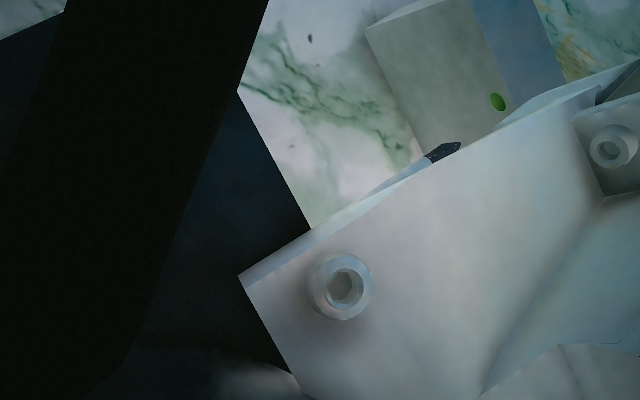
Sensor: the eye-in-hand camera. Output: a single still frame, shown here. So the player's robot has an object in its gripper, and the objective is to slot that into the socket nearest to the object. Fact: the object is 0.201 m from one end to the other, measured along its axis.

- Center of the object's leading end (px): [460, 143]
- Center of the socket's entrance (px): [497, 102]
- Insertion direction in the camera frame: [0.81, -0.53, 0.26]
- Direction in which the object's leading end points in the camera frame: [0.76, -0.48, 0.43]
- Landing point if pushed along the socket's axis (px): [505, 112]
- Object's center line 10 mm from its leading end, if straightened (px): [435, 159]
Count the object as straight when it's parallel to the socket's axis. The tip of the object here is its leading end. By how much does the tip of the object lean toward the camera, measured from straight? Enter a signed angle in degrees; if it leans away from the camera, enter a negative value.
-10°
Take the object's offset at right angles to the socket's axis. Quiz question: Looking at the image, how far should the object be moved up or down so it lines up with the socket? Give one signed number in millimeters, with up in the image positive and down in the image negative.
+4.0 mm
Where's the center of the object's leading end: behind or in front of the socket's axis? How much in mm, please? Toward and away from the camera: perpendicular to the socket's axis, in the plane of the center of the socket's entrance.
0.6 mm in front
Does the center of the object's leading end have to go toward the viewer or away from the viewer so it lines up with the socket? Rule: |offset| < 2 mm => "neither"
neither
